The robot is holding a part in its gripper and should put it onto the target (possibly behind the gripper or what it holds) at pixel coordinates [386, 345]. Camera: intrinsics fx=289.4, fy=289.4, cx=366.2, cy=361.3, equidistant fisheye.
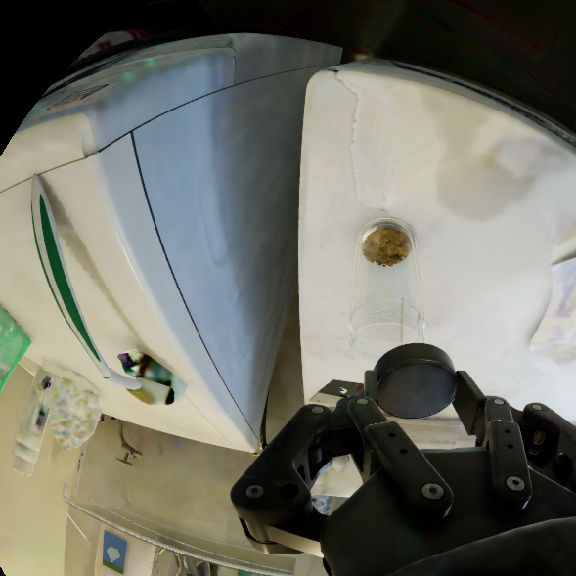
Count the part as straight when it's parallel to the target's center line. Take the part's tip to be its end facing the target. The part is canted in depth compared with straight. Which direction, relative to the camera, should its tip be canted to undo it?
Toward the camera
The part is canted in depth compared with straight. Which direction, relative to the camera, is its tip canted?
Away from the camera
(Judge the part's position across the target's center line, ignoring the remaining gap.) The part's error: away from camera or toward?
Away from the camera.
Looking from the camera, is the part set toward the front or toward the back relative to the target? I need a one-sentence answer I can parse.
It is set toward the back.
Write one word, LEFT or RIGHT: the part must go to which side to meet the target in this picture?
LEFT
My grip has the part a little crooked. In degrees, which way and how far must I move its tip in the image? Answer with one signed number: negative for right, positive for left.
-5°
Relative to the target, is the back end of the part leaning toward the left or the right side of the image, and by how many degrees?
Toward the right side, 5 degrees
